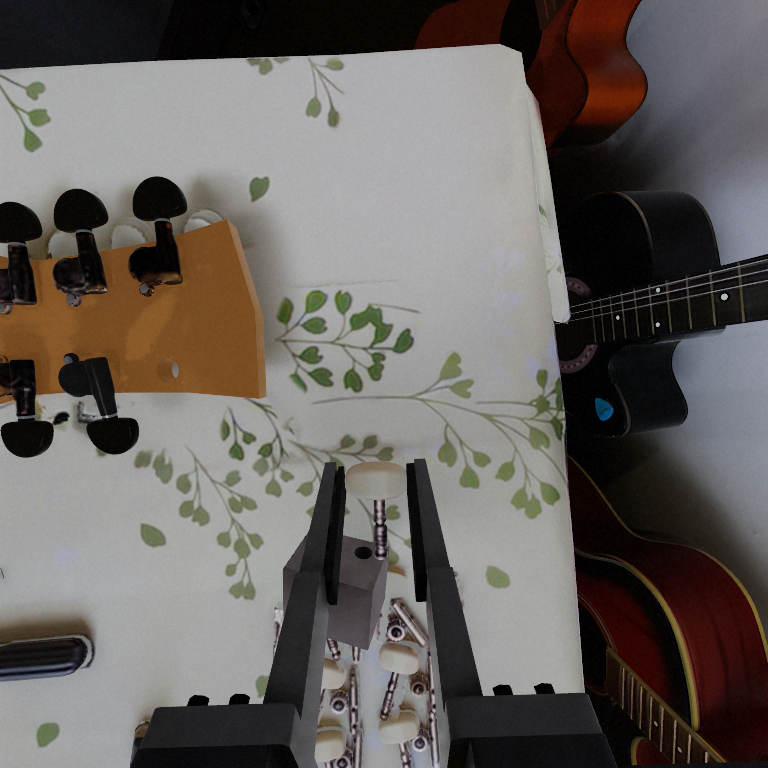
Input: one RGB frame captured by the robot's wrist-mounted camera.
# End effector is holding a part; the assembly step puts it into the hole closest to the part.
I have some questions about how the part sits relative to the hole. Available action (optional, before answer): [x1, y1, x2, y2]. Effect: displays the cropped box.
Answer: [320, 500, 440, 620]
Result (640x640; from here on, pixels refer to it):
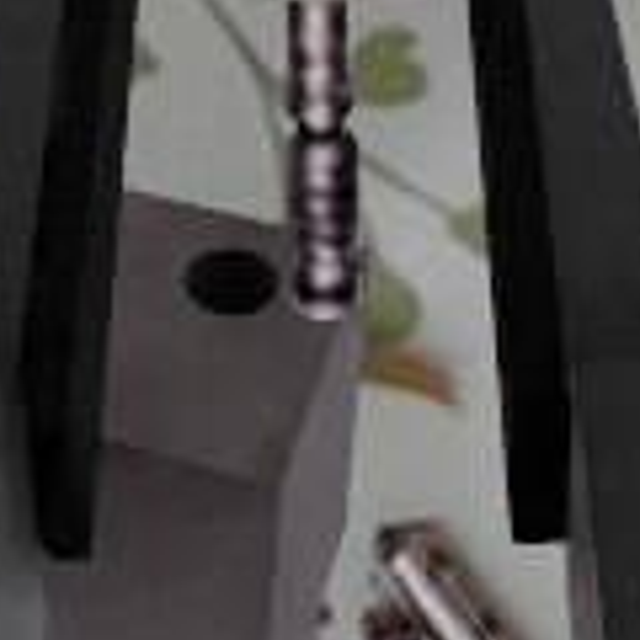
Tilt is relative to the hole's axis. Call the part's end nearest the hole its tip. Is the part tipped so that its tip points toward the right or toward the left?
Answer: Its tip points toward the right.
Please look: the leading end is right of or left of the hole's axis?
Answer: Right
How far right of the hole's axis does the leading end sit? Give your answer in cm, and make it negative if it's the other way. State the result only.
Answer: +0.72
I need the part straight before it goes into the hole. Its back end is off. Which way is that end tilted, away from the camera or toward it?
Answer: Away from the camera.
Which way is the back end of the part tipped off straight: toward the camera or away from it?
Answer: The back end is tipped away from the camera.
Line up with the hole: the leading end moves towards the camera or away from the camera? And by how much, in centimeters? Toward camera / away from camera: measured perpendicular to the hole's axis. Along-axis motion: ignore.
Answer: 0.51 cm away
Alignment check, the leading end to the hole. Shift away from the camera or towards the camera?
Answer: Away
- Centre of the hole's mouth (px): (231, 281)
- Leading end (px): (326, 297)
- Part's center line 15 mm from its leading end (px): (319, 117)
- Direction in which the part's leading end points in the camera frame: [0.04, 0.97, 0.25]
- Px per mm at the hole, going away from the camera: 9.3
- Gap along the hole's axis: 0.37 cm
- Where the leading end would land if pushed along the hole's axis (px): (323, 338)
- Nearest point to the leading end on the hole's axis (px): (234, 241)
